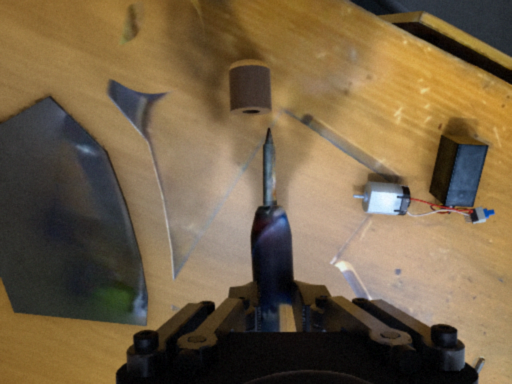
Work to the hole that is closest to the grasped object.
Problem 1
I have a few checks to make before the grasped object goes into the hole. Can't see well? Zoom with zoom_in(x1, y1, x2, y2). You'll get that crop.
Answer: zoom_in(210, 80, 320, 190)
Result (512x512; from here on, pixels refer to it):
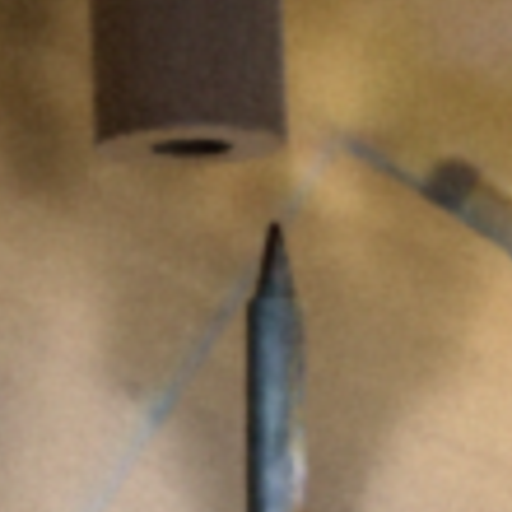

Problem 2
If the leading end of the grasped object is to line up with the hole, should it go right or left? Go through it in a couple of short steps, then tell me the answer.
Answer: Leading end at (273,221), hole at (190,147)
Gap along the axis ≈ 8.6 mm
Pushed straight in, it lands at (270,144)
Its miss has a component of 79.8 px right
Scale that way ≈ 9.02 px/mm
Offset = 79.8 / 9.02 = 8.8 mm
Final answer: left

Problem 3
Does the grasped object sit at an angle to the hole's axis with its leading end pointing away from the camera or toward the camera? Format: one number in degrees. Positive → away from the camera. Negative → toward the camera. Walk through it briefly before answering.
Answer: If it were straight, the grasped object would be seen about 80° from end-on
It's seen about 80° from end-on
Its tail end leans 80 - 80 = 0°
Final answer: 0

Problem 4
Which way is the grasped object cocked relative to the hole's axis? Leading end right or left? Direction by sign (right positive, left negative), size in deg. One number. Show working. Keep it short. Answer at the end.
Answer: Leading end at (273,221)
20 mm back along its center line: (281,401)
If it were straight, that would be at (280,401)
The difference has a component of 0.5 px right
At about 9.05 px/mm, that's 0.5 / 9.05 = 0.1 mm
Its tail end leans asin(0.1 / 20) = 0° that way
Final answer: 0

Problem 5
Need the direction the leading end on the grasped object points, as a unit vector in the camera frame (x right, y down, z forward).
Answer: [-0.04, -1.00, 0.03]

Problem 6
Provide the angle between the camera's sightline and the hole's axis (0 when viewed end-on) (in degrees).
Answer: 78

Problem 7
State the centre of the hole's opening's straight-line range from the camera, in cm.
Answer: 23.2 cm

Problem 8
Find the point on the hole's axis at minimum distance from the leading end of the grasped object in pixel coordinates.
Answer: (193,224)
